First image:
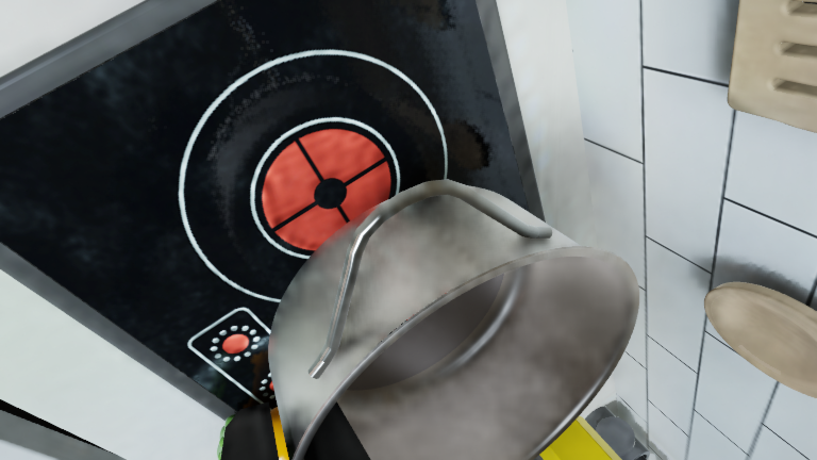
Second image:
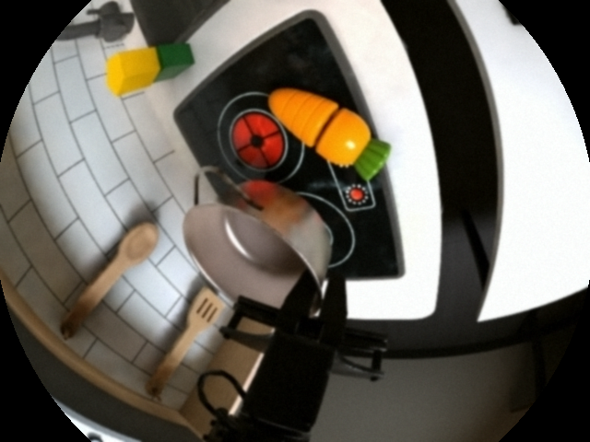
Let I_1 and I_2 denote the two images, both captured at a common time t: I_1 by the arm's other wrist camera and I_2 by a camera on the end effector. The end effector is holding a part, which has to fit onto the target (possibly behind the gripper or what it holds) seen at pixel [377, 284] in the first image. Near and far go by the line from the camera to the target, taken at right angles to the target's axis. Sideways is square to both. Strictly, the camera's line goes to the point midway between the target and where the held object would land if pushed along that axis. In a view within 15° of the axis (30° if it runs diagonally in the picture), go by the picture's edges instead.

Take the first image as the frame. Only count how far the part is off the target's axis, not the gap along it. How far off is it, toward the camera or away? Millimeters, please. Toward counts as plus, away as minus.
+20 mm
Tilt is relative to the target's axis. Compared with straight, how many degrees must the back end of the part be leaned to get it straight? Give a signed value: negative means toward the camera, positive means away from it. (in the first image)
-4°
